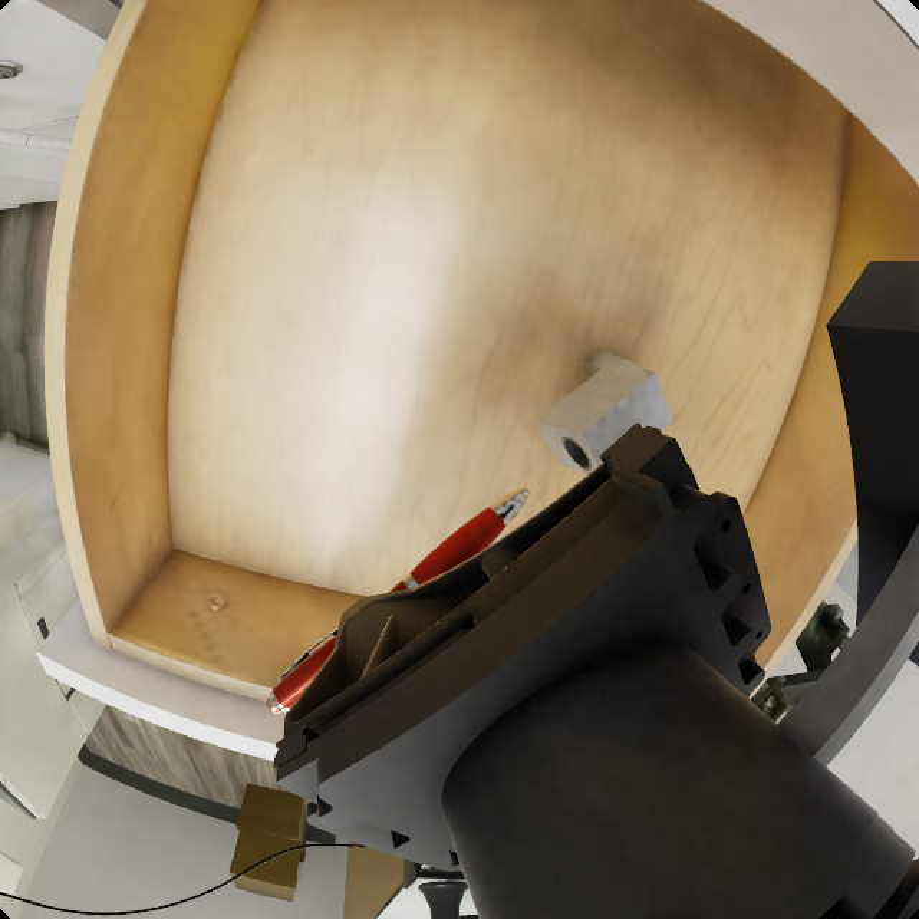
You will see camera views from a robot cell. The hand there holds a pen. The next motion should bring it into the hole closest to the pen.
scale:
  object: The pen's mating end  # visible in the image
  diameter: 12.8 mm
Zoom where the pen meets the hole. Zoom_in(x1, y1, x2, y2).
zoom_in(430, 380, 650, 600)
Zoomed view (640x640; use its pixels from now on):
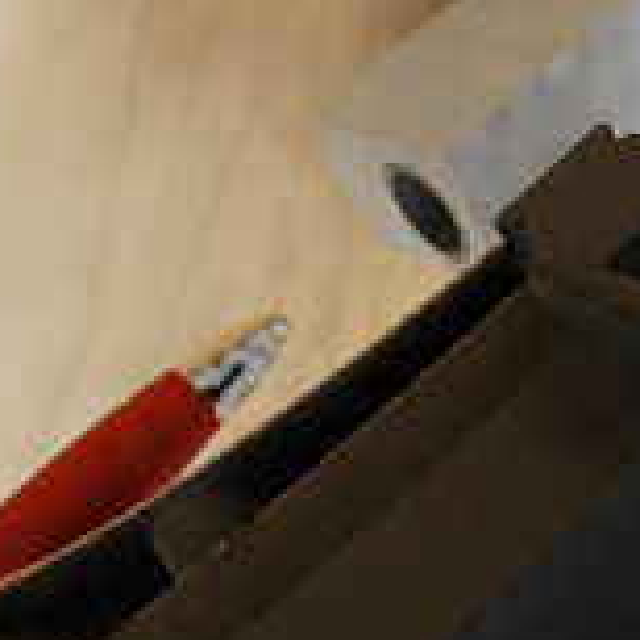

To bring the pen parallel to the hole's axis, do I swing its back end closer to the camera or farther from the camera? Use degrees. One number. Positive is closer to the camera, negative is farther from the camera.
1

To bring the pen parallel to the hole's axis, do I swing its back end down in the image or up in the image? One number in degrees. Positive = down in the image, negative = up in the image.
-3

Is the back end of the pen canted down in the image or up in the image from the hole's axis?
Down
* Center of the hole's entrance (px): [426, 213]
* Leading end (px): [282, 318]
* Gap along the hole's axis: 23.3 mm

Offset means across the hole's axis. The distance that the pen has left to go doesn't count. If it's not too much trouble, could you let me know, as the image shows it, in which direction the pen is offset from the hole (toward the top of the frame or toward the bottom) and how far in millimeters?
Toward the top of the frame, 1.6 mm

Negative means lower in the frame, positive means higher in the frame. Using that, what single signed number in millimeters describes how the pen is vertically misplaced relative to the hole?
+1.6 mm

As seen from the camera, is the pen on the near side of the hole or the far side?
far

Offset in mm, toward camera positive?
-3.5 mm
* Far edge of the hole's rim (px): [412, 224]
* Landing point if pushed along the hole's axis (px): [411, 210]
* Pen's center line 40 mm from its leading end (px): [51, 525]
